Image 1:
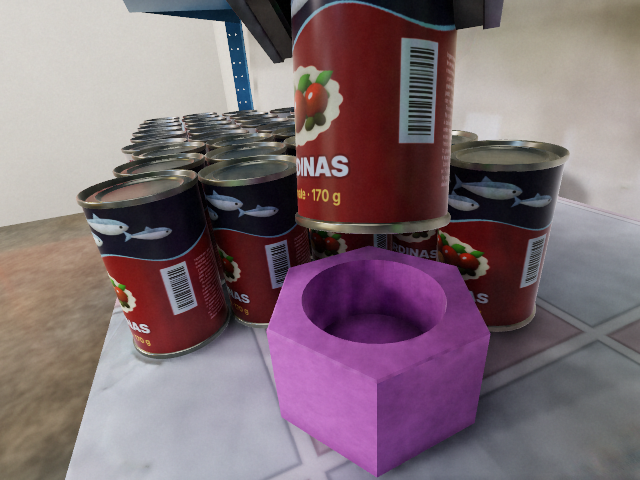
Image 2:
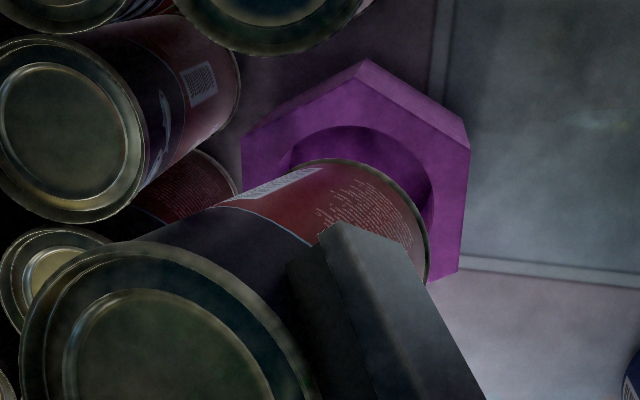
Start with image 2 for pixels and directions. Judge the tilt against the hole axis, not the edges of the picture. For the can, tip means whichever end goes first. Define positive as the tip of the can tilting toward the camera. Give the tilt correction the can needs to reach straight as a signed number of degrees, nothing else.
5
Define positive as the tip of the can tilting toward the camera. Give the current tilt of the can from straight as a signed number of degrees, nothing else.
-5
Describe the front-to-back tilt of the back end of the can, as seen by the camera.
Leaning toward the camera
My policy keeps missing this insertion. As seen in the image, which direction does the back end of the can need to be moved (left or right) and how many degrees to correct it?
Right, 13 degrees
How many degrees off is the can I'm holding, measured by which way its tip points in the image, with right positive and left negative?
13°
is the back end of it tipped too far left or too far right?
left
